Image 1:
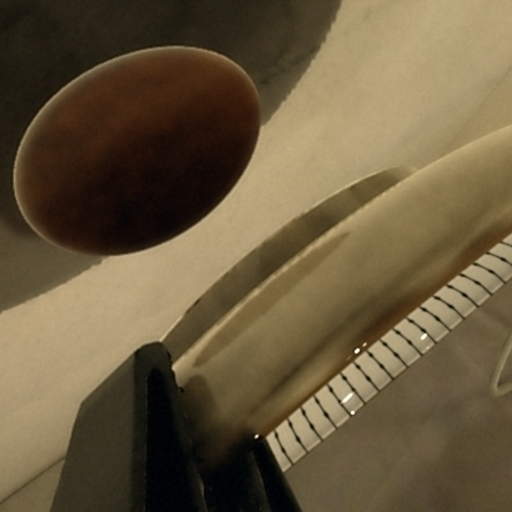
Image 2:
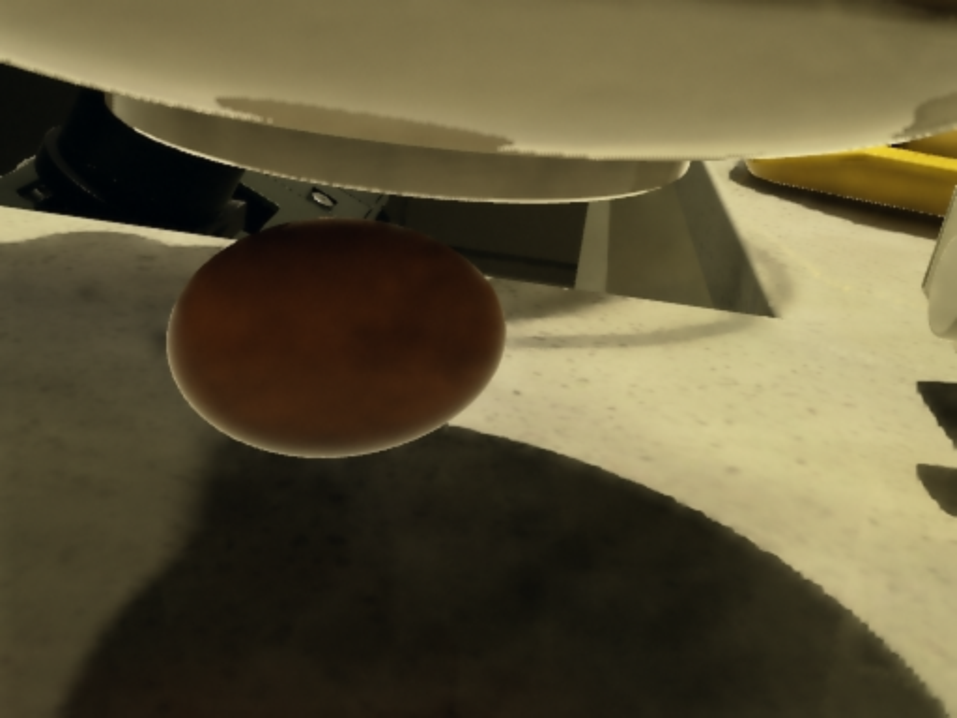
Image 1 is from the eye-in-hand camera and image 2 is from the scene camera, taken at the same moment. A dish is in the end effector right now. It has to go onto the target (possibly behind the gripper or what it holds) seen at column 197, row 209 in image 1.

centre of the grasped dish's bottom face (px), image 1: (277, 286)
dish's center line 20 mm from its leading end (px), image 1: (331, 351)
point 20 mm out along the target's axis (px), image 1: (252, 276)
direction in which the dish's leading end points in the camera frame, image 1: [-0.63, -0.74, 0.22]
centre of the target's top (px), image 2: (355, 229)
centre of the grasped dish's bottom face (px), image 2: (404, 126)
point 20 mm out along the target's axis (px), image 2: (365, 114)
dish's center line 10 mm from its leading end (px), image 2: (411, 60)
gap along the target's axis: 21.8 mm
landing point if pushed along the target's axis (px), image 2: (391, 260)
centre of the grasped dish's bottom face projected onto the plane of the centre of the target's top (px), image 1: (220, 219)
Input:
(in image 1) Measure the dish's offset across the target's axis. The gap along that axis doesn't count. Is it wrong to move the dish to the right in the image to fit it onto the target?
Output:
Yes
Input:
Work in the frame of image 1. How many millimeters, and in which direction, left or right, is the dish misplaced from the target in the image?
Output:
2.8 mm, right
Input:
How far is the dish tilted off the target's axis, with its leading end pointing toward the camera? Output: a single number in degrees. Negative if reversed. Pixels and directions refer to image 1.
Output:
+0.1
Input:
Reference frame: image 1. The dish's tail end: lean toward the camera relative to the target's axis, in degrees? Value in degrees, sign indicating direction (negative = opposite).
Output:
-0.1
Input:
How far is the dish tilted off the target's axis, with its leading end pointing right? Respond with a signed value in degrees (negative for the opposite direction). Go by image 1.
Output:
0.0
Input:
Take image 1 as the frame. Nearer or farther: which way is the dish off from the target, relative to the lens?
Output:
Farther
